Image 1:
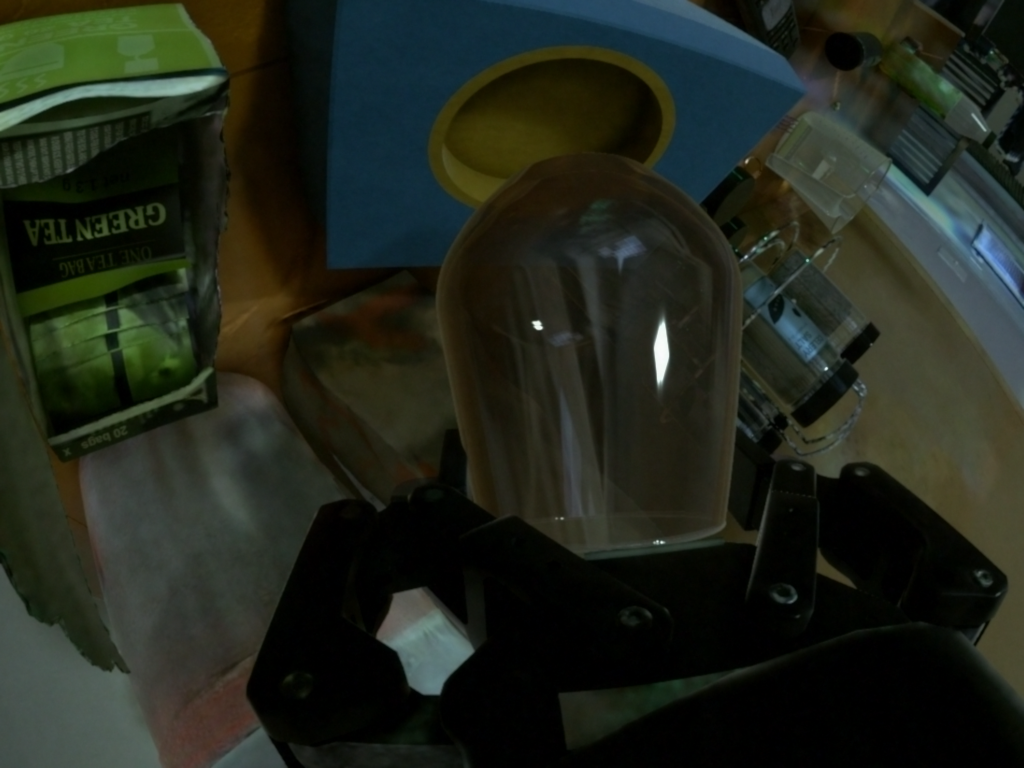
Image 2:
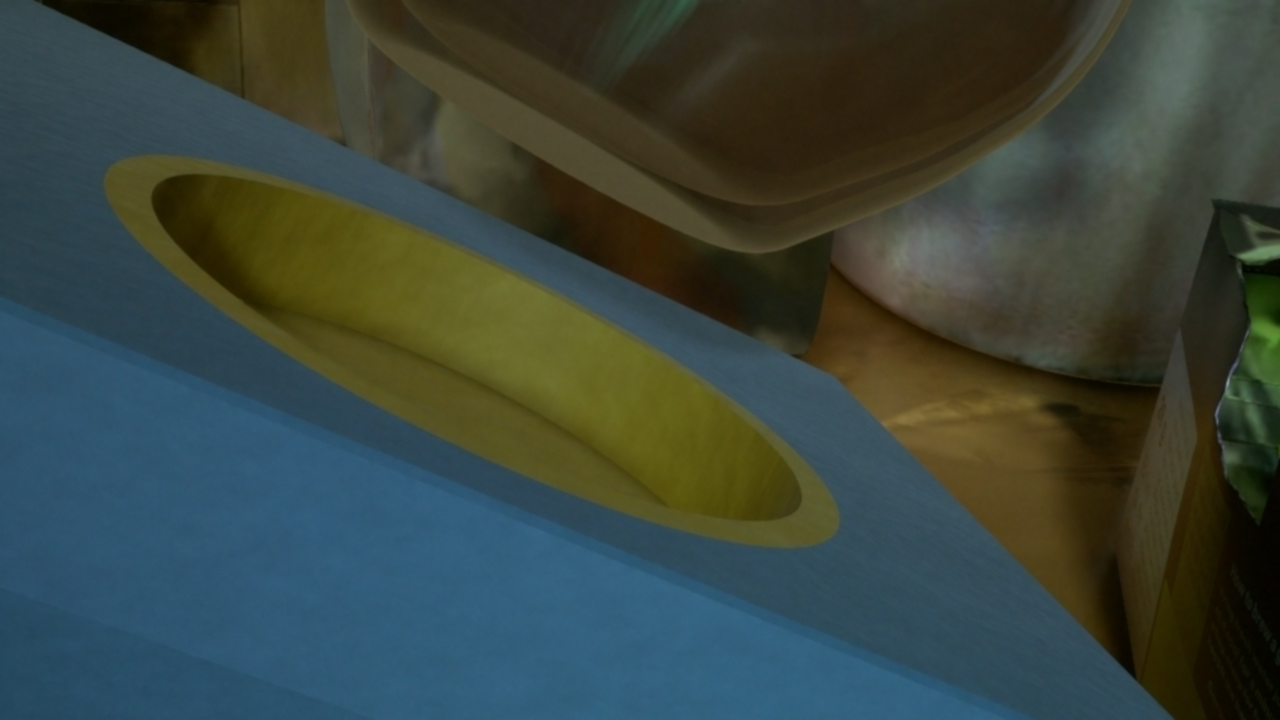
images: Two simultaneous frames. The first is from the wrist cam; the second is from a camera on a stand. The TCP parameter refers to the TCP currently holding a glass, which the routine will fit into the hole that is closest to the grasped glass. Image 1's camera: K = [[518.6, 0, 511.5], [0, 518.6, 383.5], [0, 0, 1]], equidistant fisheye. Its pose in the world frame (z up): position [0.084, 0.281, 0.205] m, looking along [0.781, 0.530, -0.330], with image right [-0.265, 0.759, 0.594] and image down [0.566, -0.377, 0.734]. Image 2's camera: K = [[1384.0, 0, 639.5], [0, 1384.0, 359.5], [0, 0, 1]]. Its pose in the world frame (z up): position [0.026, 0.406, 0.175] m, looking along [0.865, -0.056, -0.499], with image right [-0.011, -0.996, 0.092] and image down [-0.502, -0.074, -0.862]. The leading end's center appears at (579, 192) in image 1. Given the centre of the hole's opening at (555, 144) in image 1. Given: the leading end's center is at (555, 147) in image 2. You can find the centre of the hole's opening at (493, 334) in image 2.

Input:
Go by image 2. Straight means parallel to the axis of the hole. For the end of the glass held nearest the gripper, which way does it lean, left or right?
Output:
right
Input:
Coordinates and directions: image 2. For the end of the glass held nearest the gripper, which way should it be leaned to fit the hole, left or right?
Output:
left
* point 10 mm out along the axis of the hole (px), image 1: (561, 165)
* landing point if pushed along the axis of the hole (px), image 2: (468, 324)
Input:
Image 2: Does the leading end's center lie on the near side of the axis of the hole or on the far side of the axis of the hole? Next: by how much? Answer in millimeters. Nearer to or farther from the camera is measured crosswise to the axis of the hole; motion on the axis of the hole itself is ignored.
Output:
1 mm to the near side
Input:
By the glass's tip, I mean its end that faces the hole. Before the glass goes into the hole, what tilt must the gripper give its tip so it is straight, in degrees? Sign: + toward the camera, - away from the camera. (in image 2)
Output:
-10°
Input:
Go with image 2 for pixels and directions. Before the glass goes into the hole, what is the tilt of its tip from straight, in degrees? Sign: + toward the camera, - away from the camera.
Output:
+10°
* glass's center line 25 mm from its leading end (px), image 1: (586, 260)
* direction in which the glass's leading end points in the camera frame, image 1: [-0.04, -0.99, 0.15]
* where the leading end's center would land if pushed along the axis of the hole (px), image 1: (564, 144)
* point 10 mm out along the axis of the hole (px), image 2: (532, 256)
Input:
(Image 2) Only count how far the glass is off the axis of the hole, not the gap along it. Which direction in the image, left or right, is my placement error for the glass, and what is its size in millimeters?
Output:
Left, 3 mm
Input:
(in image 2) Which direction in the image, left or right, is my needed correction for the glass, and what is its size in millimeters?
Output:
Right, 3 mm
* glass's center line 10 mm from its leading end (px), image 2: (599, 67)
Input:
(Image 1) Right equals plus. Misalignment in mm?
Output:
3 mm
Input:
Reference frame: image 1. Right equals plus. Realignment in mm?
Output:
-3 mm
